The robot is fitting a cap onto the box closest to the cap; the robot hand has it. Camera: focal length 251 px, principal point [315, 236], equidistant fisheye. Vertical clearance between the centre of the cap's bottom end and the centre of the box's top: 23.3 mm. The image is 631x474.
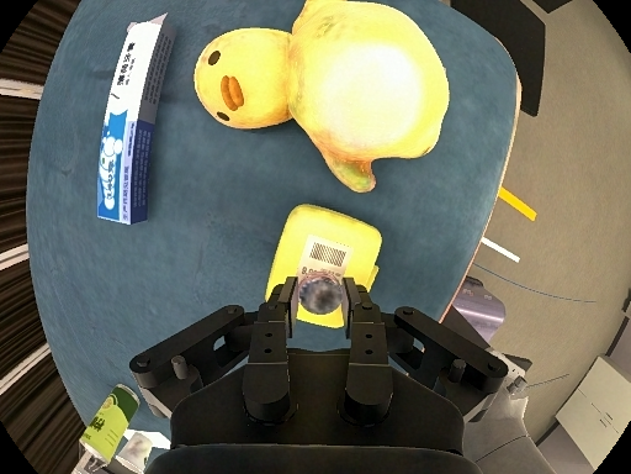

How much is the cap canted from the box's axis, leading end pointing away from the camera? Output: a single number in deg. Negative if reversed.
-4

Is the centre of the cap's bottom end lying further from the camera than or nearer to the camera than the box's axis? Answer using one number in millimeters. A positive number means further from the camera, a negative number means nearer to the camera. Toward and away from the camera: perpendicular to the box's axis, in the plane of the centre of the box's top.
+1.2
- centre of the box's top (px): [321, 275]
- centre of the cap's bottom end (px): [319, 290]
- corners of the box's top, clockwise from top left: [297, 214], [377, 241], [341, 325], [270, 304]
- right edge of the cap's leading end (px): [342, 290]
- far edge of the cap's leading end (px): [320, 308]
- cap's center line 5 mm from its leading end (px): [319, 294]
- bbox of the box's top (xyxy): [270, 214, 377, 325]
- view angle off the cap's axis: 30°
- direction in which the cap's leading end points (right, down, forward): [0.03, -0.30, 0.95]
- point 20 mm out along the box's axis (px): [321, 286]
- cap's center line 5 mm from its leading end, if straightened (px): [319, 294]
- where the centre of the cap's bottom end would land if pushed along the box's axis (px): [319, 276]
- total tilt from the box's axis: 4°
